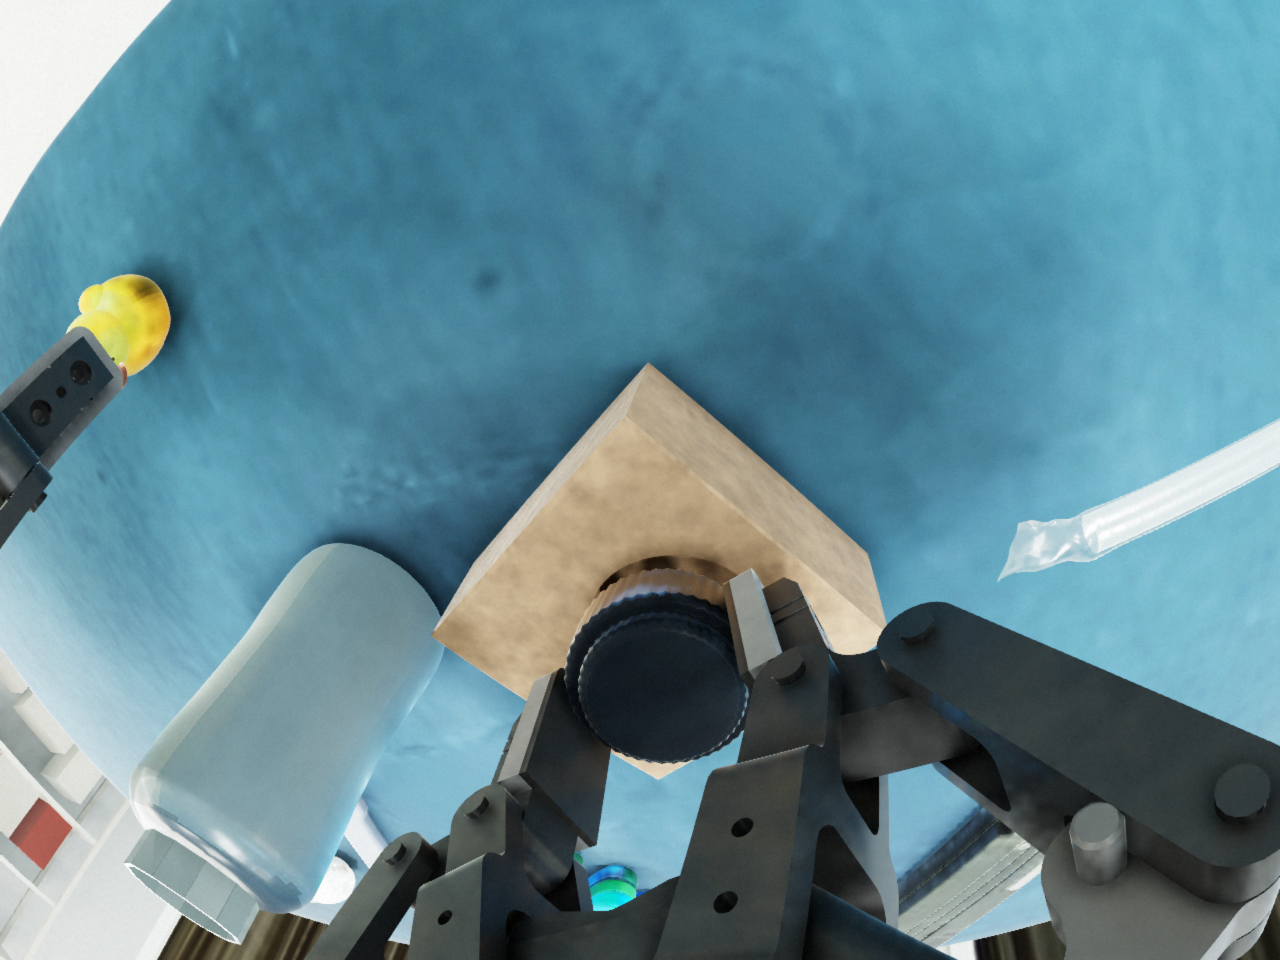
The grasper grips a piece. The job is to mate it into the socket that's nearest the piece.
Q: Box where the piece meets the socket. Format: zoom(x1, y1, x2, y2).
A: zoom(460, 480, 830, 850)
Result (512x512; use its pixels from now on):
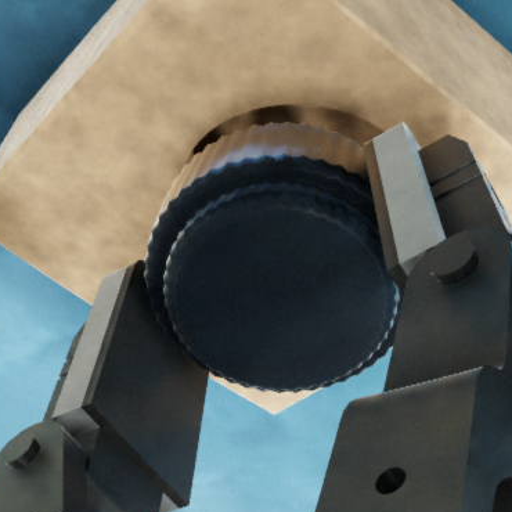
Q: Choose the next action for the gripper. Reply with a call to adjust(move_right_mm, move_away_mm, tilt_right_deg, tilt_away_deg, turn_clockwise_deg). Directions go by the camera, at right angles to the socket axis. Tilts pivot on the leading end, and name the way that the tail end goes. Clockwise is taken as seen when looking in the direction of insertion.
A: adjust(1.8, 0.0, -1, 17, 0)
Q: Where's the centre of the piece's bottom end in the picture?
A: (286, 239)
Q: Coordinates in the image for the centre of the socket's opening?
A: (302, 205)
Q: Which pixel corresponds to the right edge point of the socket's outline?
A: (424, 221)
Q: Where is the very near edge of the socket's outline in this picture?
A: (316, 105)
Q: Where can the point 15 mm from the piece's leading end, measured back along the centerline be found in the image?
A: (280, 285)
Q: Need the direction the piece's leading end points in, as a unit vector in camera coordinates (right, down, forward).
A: [0.09, -0.21, 0.97]
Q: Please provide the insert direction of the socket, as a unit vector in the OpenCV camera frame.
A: [0.14, -0.47, 0.87]
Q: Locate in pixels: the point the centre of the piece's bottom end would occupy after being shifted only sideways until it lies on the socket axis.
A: (297, 240)
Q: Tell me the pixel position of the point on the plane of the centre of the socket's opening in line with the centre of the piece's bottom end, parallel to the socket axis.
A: (291, 203)
